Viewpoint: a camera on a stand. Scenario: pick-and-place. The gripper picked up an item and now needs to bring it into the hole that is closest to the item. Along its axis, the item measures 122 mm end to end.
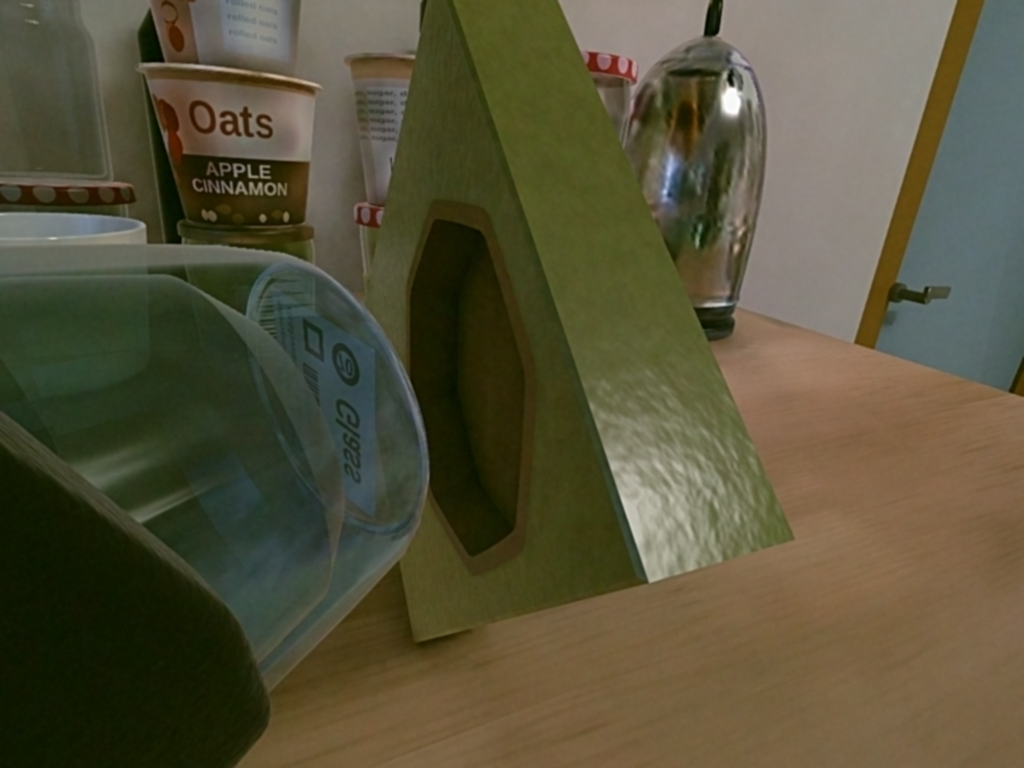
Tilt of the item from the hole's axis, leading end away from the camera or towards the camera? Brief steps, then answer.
If it were straight, the item would be seen about 84° from end-on
It's seen about 63° from end-on
Its rear end leans 84 - 63 = 21° towards the camera, so its leading end points away from the camera
=> away
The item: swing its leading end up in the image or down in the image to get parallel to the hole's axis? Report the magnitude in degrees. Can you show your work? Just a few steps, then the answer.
Leading end at [331, 402]
30 mm back along its center line: [129, 491]
If it were straight, that would be at [111, 424]
The difference has a component of 64.0 px down in the image
At about 7.46 px/mm, that's 64.0 / 7.46 = 8.6 mm
Its rear end leans asin(8.6 / 30) = 17° that way, so its leading end points up in the image
=> down, 17 deg
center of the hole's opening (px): [452, 387]
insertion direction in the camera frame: [0.91, -0.09, 0.41]
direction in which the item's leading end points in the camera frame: [0.63, -0.35, 0.69]
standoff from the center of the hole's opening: 20.6 mm
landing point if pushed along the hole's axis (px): [451, 389]
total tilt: 27 deg
